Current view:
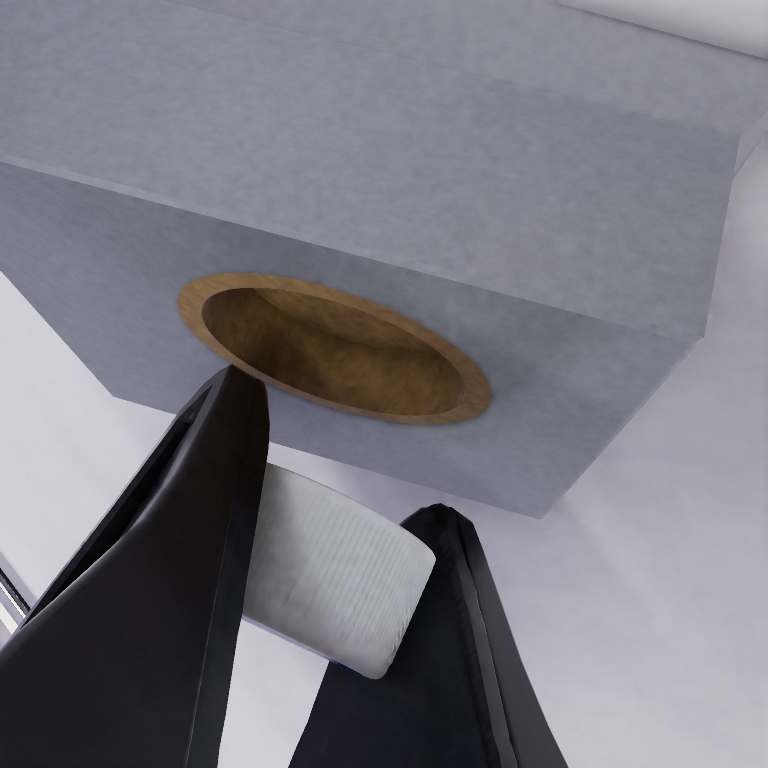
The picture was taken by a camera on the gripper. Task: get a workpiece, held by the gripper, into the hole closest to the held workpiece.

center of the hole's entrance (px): (332, 358)
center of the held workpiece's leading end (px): (325, 509)
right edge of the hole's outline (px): (462, 402)
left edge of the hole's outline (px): (201, 315)
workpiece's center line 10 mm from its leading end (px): (289, 584)
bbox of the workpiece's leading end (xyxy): [216, 452, 436, 562]
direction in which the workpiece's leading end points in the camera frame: [0.41, -0.86, 0.32]
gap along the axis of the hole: 16.3 mm
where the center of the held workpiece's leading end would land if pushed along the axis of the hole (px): (363, 392)
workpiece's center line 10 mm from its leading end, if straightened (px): (299, 588)
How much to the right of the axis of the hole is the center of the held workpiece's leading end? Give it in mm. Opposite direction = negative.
5.0
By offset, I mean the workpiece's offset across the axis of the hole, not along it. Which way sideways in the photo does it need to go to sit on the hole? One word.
left
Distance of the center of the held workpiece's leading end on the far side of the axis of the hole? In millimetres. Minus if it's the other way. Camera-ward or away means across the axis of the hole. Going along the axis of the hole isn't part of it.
8.6
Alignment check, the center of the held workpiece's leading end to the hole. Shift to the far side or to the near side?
near side
